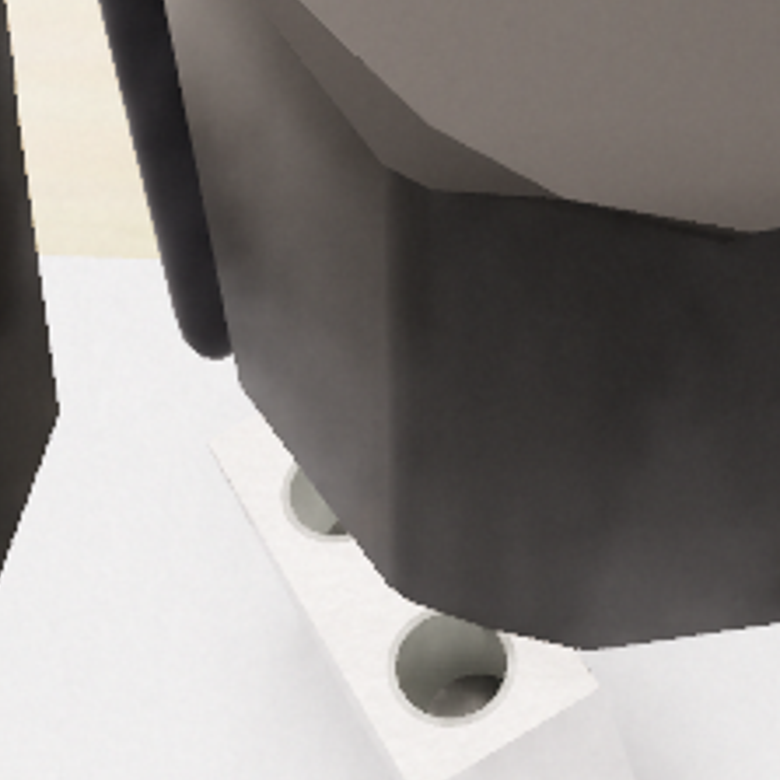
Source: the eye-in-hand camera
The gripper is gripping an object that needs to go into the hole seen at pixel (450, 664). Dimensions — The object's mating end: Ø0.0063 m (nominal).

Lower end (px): [218, 346]
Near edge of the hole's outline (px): [474, 713]
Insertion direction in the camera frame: [0.32, 0.67, 0.67]
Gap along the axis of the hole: 37.7 mm
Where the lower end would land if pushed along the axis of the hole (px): [326, 564]
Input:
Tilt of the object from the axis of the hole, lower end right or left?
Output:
Left
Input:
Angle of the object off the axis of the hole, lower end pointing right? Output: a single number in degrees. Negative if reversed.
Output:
-9
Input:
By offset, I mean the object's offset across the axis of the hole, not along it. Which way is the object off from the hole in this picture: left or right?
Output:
left
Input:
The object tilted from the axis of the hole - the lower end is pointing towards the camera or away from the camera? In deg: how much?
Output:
3° away
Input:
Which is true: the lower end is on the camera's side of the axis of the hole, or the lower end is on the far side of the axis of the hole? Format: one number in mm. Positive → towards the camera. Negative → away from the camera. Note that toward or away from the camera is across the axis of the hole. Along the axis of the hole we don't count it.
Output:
-14.8
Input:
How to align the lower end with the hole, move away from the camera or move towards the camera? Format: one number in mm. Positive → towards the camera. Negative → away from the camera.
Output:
+14.8
